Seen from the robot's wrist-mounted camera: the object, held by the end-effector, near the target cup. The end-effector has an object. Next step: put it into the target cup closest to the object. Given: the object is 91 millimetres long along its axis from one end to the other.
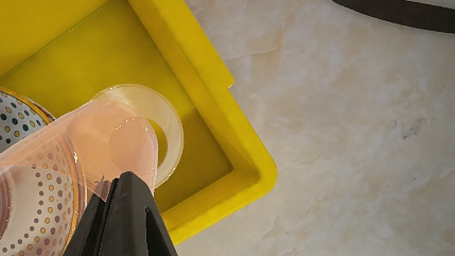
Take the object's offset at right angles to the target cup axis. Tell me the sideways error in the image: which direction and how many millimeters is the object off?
Left, 5.7 mm

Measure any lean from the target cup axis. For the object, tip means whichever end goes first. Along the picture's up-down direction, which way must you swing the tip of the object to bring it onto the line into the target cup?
Downward

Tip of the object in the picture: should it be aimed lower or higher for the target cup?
lower

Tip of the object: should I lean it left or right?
Left.

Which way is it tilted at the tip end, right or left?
right

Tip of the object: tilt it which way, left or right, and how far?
9.4° to the left

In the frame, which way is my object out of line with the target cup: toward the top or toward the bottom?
bottom

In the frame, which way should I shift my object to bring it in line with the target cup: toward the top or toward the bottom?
top
